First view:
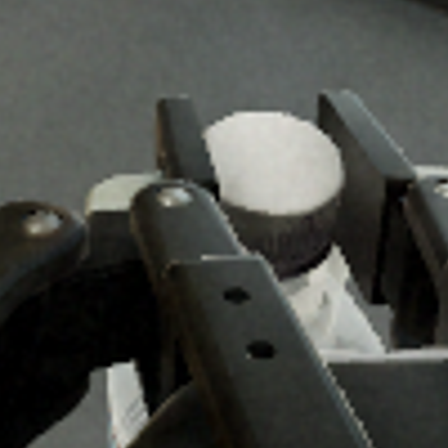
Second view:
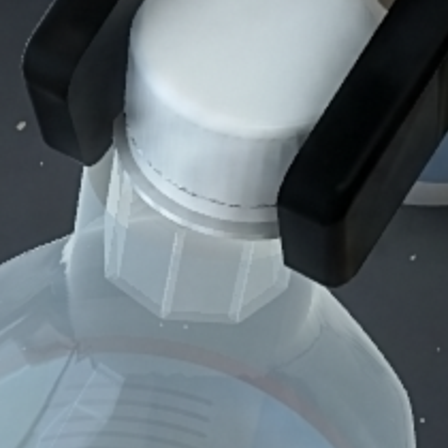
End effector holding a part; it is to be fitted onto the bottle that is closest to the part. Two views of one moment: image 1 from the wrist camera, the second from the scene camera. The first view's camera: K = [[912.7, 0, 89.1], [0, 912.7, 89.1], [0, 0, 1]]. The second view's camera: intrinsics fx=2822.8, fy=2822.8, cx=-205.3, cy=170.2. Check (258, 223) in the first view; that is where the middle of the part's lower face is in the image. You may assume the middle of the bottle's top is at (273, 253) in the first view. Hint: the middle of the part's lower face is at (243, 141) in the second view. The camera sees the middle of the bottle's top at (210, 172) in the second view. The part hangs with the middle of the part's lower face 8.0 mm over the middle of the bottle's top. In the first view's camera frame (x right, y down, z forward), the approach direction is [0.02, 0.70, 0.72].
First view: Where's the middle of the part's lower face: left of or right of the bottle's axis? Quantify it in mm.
left, 3.7 mm
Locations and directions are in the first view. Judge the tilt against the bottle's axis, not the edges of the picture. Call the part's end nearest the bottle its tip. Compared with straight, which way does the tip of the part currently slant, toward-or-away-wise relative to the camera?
Toward the camera
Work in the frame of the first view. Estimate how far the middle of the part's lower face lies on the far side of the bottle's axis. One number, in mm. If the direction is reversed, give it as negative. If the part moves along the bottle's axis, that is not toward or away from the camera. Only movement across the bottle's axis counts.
0.2
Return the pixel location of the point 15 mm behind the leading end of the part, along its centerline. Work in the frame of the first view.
(268, 164)
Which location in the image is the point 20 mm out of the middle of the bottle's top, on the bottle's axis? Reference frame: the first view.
(288, 187)
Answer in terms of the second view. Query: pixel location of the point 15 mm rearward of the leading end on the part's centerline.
(256, 45)
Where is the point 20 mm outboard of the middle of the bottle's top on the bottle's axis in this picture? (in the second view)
(237, 37)
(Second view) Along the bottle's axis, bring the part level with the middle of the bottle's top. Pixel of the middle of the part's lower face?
(232, 194)
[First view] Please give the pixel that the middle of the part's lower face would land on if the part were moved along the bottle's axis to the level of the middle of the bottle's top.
(253, 248)
